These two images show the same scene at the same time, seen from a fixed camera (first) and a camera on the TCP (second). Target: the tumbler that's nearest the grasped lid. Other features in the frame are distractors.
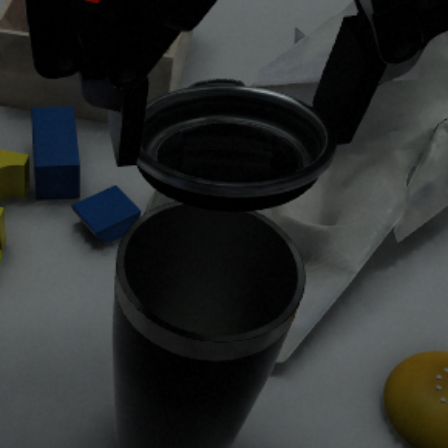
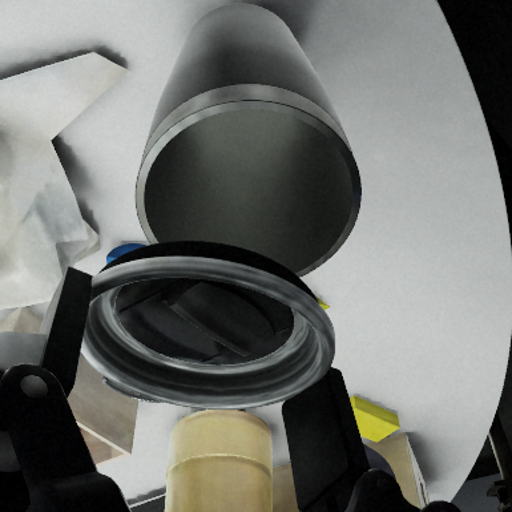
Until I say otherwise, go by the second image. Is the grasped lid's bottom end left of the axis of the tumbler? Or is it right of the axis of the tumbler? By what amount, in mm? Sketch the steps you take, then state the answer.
Leading end at x=204, y=316, tumbler at x=248, y=205
Gap along the axis ≈ 35.3 mm
Pushed straight in, it lands at x=208, y=237
Its miss has a component of 40.5 px left
Scale that way ≈ 3.16 px/mm
Offset = 40.5 / 3.16 = 12.8 mm
Final answer: left, 12.8 mm
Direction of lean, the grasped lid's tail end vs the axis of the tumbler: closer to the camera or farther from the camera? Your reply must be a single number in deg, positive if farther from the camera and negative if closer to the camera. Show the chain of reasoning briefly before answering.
Leading end at x=204, y=316
10 mm back along its center line: x=200, y=347
If it were straight, that would be at x=203, y=343
The difference has a component of 4.3 px farther from the camera
At about 2.48 px/mm, that's 4.3 / 2.48 = 1.7 mm
Its tail end leans asin(1.7 / 10) = 10° that way, so its leading end points closer to the camera
Final answer: +10
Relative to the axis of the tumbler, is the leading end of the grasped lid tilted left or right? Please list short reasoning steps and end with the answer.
Leading end at x=204, y=316
10 mm back along its center line: x=200, y=347
If it were straight, that would be at x=203, y=343
The difference has a component of 3.1 px left
At about 3.8 px/mm, that's 3.1 / 3.8 = 0.8 mm
Its tail end leans asin(0.8 / 10) = 5° that way, so its leading end points right
Final answer: right
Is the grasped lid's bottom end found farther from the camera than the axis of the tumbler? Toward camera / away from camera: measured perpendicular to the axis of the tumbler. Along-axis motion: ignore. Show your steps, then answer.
The second image: leading end at x=204, y=316, tumbler at x=248, y=205
The first image: leading end at x=226, y=161, tumbler at x=210, y=264
Let g be the gap along the axis, d the offset away from the second image's camera, and s the offset to the right in the second image
s ≈ -12.8 mm
In the second image it looks 29.8 mm out along the axis: 0.57 g + 0.82 d + 0.05 s = 29.8
In the first image it looks -2.4 mm across the axis (right is positive): -0.8 d - 0.6 s = -2.4
Solving: g = 35.3 mm, d = 12.6 mm
Final answer: yes
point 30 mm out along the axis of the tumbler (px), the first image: x=222, y=208
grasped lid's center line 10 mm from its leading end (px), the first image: x=229, y=135
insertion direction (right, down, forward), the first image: [0.00, 0.60, 0.80]
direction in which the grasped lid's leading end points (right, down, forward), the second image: [0.13, -0.68, 0.72]
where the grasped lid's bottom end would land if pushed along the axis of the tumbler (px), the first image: x=211, y=229
